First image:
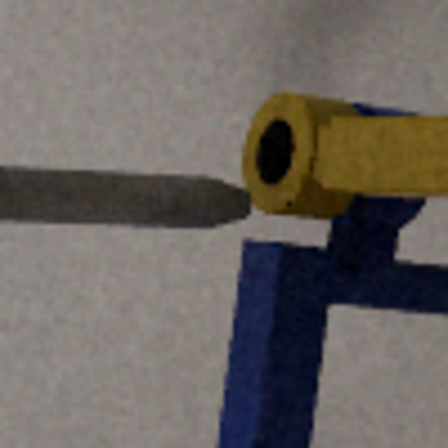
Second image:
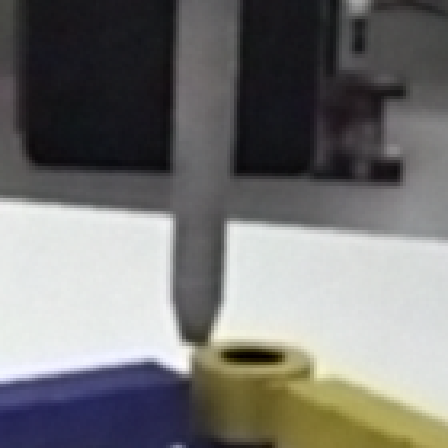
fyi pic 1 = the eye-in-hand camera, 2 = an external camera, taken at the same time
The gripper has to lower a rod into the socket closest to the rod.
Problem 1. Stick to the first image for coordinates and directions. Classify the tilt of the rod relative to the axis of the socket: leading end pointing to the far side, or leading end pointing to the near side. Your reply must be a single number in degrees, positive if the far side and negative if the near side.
5
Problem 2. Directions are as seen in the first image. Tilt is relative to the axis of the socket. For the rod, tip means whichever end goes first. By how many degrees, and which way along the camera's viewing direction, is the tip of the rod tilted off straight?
5° away from the camera
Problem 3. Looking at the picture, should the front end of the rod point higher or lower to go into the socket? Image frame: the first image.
lower
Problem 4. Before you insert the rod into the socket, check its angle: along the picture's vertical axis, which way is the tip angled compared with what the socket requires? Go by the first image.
Up
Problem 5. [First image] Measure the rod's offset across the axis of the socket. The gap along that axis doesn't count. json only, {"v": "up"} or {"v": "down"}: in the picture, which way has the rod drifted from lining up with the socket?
{"v": "down"}
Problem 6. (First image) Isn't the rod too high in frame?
No
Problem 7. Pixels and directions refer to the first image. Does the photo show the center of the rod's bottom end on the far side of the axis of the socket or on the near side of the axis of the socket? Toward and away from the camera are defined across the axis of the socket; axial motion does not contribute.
Far side
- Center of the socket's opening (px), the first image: x=274, y=152
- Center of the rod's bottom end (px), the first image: x=243, y=204
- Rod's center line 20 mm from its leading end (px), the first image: x=99, y=198
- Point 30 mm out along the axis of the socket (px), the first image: x=43, y=121
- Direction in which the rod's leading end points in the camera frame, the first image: [0.88, -0.03, 0.47]
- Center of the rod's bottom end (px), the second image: x=195, y=341
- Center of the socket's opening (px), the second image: x=252, y=356
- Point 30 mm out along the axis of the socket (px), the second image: x=265, y=84
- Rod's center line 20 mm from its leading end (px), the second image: x=202, y=164
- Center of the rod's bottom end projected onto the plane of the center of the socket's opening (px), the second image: x=194, y=358
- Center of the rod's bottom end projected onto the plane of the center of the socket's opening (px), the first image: x=257, y=206
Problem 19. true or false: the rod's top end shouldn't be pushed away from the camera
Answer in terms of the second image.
false
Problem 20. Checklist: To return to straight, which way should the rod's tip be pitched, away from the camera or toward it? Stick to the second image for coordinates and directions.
The tip should be pitched 6° toward the camera.
